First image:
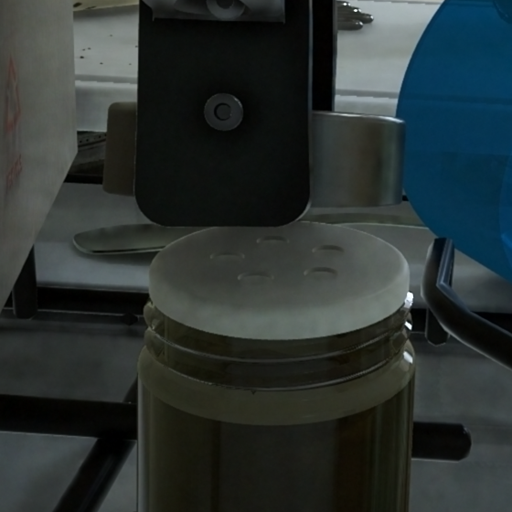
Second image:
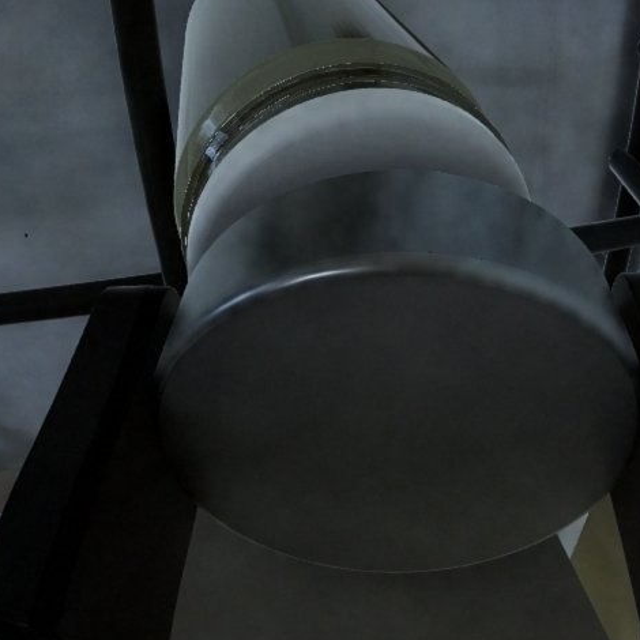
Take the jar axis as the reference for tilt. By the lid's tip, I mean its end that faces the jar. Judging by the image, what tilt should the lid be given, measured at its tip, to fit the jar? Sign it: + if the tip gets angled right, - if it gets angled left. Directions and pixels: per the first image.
2°
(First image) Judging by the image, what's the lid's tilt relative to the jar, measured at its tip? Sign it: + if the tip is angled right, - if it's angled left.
-2°
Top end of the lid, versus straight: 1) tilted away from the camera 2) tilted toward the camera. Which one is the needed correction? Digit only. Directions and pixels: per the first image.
2
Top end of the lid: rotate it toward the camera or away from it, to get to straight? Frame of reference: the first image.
Toward
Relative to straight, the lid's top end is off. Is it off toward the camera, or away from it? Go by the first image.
away
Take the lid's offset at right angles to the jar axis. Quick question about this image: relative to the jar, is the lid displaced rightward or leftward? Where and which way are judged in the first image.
It's displaced leftward.
